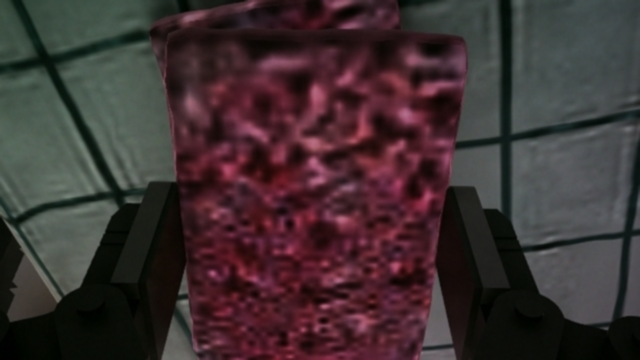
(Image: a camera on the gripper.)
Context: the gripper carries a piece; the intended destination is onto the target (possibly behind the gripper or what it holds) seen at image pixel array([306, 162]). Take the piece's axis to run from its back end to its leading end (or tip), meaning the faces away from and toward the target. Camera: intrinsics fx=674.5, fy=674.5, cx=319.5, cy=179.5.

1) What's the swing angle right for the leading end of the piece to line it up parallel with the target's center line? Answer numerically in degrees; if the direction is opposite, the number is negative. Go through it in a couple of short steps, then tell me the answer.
Leading end at (311, 215)
10 mm back along its center line: (310, 241)
If it were straight, that would be at (311, 246)
The difference has a component of 0.6 px left
At about 4.42 px/mm, that's 0.6 / 4.42 = 0.1 mm
Its back end leans asin(0.1 / 10) = 1° that way, so its leading end points right
Answer: -1
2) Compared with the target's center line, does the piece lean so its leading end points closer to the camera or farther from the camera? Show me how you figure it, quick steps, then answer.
Leading end at (311, 215)
10 mm back along its center line: (310, 241)
If it were straight, that would be at (311, 246)
The difference has a component of 4.1 px closer to the camera
At about 3.08 px/mm, that's 4.1 / 3.08 = 1.3 mm
Its back end leans asin(1.3 / 10) = 7° that way, so its leading end points farther from the camera
Answer: farther
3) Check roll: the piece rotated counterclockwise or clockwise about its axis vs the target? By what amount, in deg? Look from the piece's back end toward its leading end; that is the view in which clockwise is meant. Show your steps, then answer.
Across its leading end, its midline runs from (181, 212) to (440, 218)
Matched to the target, that would run from (187, 235) to (440, 195)
So it's rolled about 12° clockwise
Answer: clockwise, 12 deg
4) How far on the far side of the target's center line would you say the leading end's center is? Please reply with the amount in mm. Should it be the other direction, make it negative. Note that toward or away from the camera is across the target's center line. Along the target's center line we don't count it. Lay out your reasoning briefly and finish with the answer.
Leading end at (311, 215), target at (306, 162)
Gap along the axis ≈ 27.6 mm
Pushed straight on, it lands at (311, 144)
Its miss has a component of 17.9 px closer to the camera
Scale that way ≈ 2.88 px/mm
Offset = 17.9 / 2.88 = 6.2 mm
Answer: -6.2
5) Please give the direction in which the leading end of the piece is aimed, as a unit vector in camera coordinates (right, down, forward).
[0.00, -0.55, 0.84]
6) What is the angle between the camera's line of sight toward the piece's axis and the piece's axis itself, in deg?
36 deg
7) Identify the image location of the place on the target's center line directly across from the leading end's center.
(306, 234)
